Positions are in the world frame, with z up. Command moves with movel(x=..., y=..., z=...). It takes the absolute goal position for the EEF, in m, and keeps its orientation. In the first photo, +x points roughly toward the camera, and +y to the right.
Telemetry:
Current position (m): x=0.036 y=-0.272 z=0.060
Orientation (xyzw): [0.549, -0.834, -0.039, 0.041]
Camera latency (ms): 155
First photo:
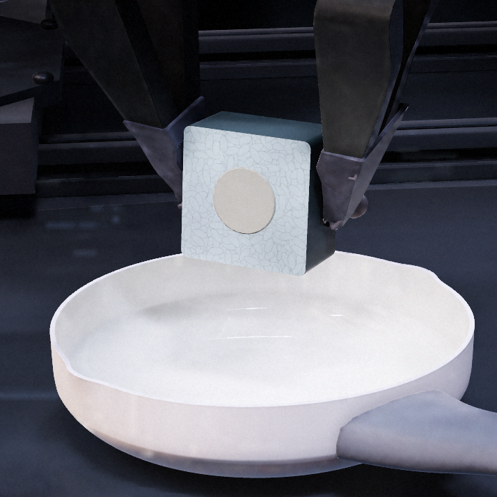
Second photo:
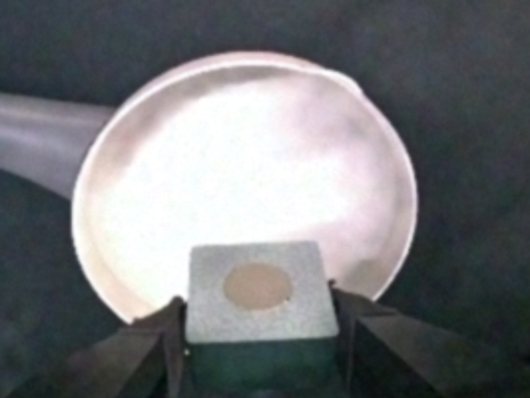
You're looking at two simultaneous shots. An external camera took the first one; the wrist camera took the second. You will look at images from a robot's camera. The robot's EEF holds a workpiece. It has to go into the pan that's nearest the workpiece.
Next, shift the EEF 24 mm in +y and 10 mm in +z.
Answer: movel(x=0.036, y=-0.248, z=0.070)
